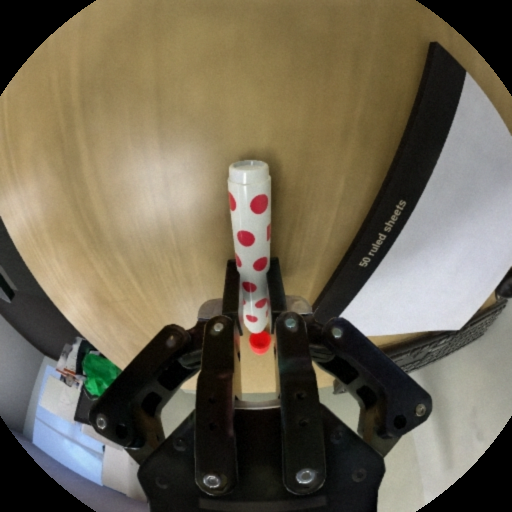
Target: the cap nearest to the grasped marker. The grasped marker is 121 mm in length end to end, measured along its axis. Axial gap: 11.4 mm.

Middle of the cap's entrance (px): [260, 339]
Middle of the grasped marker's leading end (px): [256, 330]
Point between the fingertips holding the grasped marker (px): [253, 270]
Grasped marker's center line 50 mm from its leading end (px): [254, 289]
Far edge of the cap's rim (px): [259, 332]
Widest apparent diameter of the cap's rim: 17 px
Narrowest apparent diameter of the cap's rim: 14 px
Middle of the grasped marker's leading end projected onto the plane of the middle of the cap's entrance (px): [256, 337]
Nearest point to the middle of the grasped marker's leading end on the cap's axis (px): [259, 332]
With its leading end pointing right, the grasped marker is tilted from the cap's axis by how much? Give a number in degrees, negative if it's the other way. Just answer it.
0
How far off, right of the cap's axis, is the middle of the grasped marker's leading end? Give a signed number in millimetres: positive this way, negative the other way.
-2
